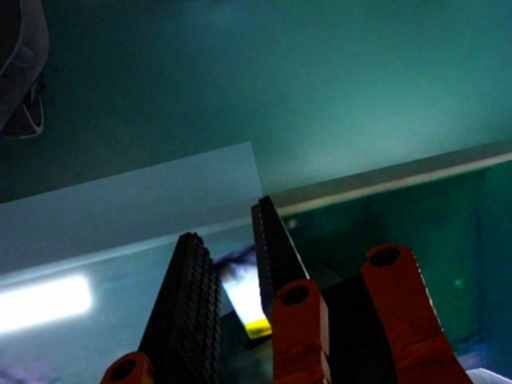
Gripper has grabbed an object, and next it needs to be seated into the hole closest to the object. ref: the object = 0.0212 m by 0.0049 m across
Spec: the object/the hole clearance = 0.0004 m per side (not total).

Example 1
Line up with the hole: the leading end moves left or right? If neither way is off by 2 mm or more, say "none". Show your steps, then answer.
Leading end at (277, 330), hole at (271, 333)
Gap along the axis ≈ 1.2 mm
Pushed straight in, it lands at (278, 333)
Its miss has a component of 6.9 px right
Scale that way ≈ 2.8 px/mm
Offset = 6.9 / 2.8 = 2.5 mm
Answer: left
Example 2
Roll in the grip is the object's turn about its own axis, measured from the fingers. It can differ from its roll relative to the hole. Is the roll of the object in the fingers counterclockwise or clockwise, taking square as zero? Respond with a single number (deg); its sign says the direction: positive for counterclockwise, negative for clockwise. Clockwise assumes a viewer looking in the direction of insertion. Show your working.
Across its leading end, its midline runs from (251, 338) to (303, 323)
Square in the fingers, that would run from (250, 342) to (304, 319)
So it's rolled about 14° clockwise
Answer: -14
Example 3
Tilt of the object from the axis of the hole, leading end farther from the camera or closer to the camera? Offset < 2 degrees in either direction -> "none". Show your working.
If it were straight, the object would be seen about 60° from end-on
It's seen about 64° from end-on
Its back end leans 64 - 60 = 4° farther from the camera, so its leading end points closer to the camera
Answer: closer
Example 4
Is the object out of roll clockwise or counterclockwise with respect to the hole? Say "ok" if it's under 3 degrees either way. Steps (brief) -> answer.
Across its leading end, its midline runs from (251, 338) to (303, 323)
Matched to the hole, that would run from (251, 345) to (302, 316)
So it's rolled about 30° clockwise
Answer: clockwise
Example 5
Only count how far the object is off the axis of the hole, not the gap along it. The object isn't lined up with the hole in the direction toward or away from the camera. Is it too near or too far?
Too near
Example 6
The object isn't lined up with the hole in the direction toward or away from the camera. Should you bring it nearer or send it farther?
Farther
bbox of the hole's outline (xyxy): [243, 317, 298, 350]
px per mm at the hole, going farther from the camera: 1.4
